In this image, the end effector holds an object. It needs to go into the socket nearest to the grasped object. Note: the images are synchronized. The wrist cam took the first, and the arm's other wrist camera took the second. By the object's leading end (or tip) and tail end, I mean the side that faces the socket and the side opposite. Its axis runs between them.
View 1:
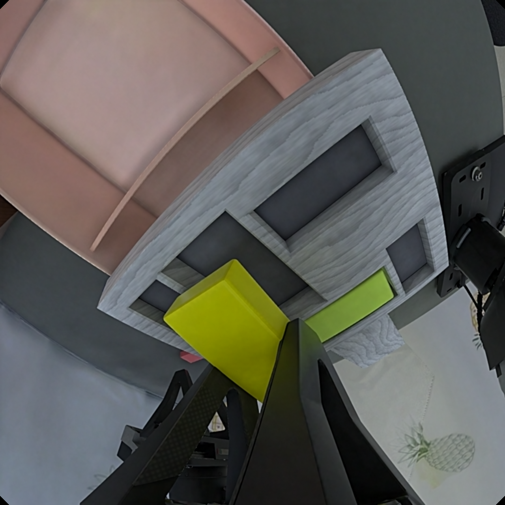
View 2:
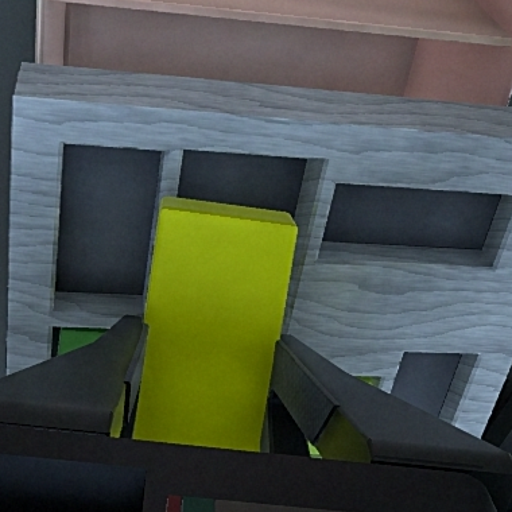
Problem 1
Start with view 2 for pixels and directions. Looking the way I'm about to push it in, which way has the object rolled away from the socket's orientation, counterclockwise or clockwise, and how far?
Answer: Clockwise, 2°.
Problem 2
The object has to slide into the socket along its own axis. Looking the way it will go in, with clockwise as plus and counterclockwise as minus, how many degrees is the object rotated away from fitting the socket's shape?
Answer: +2°
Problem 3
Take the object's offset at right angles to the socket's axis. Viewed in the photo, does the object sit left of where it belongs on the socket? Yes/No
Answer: Yes
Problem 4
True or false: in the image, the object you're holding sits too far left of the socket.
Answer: True
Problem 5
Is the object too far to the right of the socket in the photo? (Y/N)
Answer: N
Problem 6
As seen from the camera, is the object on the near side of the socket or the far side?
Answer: far
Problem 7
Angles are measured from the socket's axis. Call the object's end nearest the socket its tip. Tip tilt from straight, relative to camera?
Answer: 22° away from the camera.
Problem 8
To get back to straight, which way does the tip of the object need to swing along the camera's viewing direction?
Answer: Toward the camera
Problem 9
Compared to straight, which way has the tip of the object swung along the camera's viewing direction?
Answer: Away from the camera
